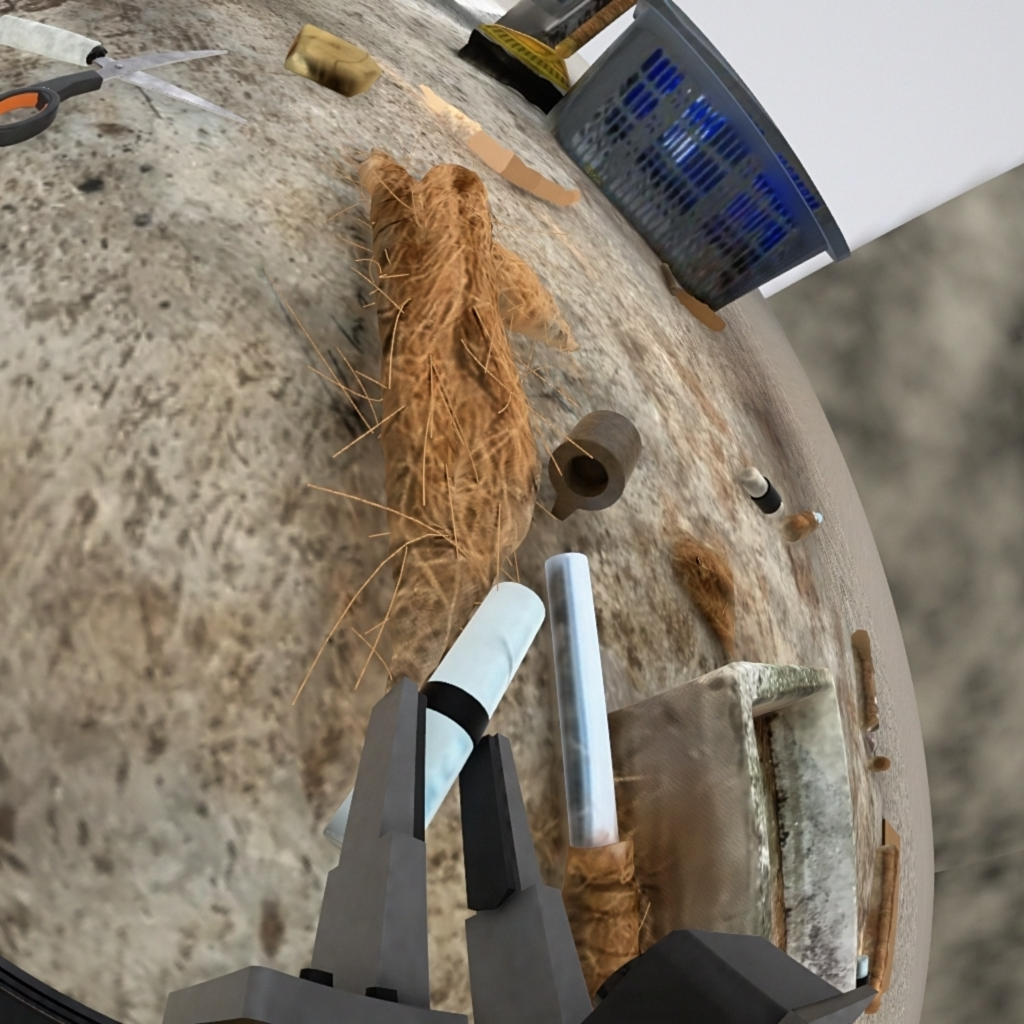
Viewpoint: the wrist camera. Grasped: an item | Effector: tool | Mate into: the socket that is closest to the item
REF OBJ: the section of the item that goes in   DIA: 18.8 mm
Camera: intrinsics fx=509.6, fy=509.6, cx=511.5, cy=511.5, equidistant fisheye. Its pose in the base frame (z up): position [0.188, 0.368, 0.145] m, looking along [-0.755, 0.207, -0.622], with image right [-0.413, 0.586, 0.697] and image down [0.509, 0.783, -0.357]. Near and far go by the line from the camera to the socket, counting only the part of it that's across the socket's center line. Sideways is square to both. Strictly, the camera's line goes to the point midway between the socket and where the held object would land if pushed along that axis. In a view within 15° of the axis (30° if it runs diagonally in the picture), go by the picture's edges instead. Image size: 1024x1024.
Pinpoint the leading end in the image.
(517, 605)
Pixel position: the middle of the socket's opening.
(585, 476)
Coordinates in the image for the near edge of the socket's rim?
(596, 459)
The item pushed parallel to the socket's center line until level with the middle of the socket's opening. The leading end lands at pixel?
(596, 478)
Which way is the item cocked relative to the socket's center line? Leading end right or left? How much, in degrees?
1.1° left
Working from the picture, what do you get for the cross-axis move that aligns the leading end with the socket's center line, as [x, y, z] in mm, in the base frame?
[0.0, -3.0, -4.1]
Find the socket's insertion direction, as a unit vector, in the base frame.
[-1.00, 0.00, 0.00]
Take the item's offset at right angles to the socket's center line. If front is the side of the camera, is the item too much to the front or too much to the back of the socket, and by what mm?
Too much to the front, 2.3 mm.
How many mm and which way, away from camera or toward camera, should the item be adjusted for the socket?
2.3 mm away from the camera.
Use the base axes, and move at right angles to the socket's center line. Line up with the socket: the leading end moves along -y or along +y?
-y
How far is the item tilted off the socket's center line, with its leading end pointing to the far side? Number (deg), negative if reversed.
1.0
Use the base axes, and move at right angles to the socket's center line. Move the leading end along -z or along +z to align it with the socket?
-z
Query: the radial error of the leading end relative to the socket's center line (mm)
5.1
